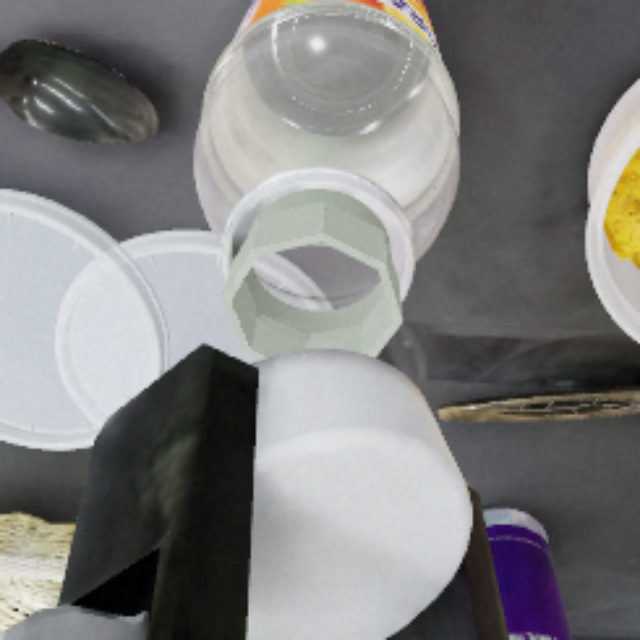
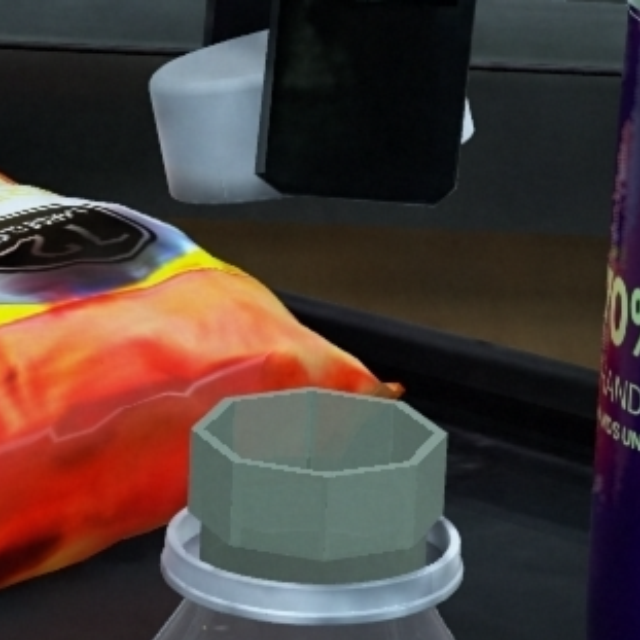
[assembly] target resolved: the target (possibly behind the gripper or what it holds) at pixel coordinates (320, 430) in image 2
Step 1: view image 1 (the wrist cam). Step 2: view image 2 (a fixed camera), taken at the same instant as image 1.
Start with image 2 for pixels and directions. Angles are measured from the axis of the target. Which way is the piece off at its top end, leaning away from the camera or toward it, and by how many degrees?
Away from the camera, 7°

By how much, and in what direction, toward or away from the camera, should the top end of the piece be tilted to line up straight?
7° toward the camera

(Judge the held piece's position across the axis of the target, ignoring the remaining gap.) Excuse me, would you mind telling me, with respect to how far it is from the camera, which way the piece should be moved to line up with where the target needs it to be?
Farther from the camera

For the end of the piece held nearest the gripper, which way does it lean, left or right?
left

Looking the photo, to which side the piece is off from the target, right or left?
Left

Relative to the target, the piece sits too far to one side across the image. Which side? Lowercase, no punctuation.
left
